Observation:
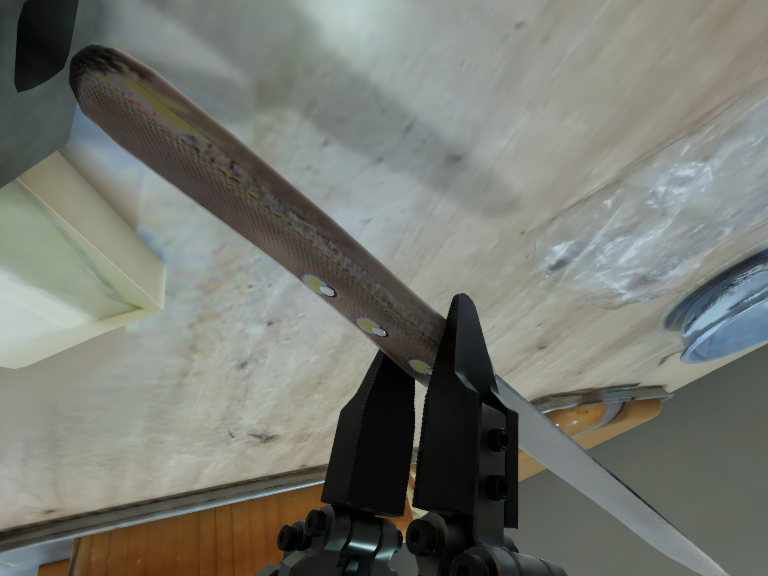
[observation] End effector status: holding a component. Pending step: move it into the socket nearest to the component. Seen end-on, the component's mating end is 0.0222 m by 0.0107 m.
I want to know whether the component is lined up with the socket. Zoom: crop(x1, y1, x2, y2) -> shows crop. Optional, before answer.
crop(0, 0, 420, 420)
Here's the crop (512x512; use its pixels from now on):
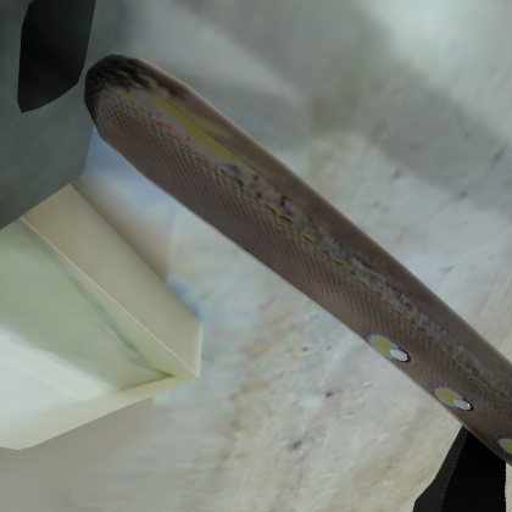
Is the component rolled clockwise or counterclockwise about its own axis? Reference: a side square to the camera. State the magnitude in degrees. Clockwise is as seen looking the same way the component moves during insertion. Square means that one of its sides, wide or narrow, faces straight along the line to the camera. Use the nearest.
Clockwise, 31.4°
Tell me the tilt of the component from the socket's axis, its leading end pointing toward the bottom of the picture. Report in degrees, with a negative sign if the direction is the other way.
0.8
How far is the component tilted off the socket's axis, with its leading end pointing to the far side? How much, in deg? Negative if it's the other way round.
-0.4
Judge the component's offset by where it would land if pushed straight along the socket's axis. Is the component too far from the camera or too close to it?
Too far from the camera, by 3.8 mm.
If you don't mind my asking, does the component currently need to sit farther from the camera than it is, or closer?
closer
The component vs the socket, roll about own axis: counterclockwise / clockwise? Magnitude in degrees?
Counterclockwise, 7.6°
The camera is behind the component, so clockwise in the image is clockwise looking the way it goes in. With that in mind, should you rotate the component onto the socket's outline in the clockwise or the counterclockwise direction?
Rotate it in the clockwise direction.
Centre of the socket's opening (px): (56, 49)
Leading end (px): (98, 80)
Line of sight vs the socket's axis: 67.1°
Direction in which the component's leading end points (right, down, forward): [-0.71, -0.59, -0.37]
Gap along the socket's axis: 5.4 mm
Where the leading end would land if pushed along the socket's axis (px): (67, 55)
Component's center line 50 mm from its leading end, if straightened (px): (332, 273)
